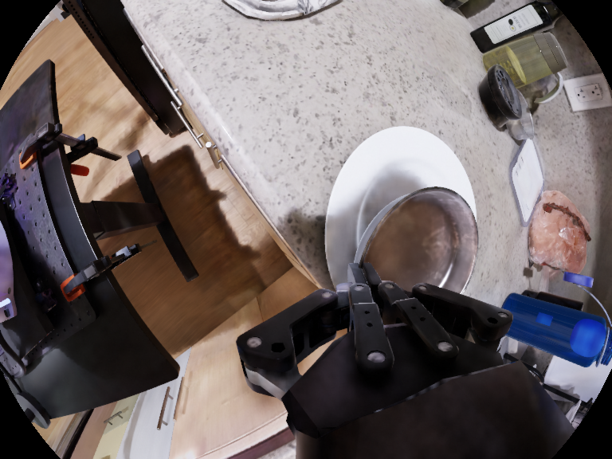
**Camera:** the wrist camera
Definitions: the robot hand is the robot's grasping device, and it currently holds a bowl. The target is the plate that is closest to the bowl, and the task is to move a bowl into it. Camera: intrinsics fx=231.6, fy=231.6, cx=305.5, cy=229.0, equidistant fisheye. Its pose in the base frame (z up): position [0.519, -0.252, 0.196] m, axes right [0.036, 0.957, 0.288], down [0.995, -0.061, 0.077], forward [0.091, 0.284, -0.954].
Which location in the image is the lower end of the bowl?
(410, 259)
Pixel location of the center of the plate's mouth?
(423, 232)
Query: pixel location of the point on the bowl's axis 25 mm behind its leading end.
(428, 269)
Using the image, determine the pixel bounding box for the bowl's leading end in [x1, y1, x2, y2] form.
[354, 196, 453, 313]
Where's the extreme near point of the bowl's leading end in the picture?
(357, 250)
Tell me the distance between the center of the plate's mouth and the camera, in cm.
25.2 cm
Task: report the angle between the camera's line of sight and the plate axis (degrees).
46°
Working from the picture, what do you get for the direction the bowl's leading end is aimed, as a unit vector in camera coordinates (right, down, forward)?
[-0.21, -0.23, 0.95]
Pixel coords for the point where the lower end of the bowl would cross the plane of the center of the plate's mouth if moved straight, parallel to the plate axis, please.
(397, 255)
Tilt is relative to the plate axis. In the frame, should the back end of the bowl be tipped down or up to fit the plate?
up
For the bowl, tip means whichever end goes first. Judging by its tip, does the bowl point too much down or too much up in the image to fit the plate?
up
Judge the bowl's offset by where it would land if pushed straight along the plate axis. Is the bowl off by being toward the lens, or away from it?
Toward the lens, 30.0 mm.
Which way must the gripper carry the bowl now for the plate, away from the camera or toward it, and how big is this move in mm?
Away from the camera, 30.0 mm.
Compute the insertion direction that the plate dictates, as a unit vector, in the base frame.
[0.00, 0.00, -1.00]
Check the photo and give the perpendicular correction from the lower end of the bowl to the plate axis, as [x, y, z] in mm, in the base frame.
[-20.0, 35.5, 0.0]
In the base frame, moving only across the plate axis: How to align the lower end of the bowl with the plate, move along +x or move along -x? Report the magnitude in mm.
-x, 20.0 mm
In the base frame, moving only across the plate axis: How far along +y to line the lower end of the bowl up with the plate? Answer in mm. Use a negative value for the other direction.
35.5
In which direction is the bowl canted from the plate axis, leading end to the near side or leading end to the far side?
Far side
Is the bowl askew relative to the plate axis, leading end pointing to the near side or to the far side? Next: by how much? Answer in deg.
Far side, 3°
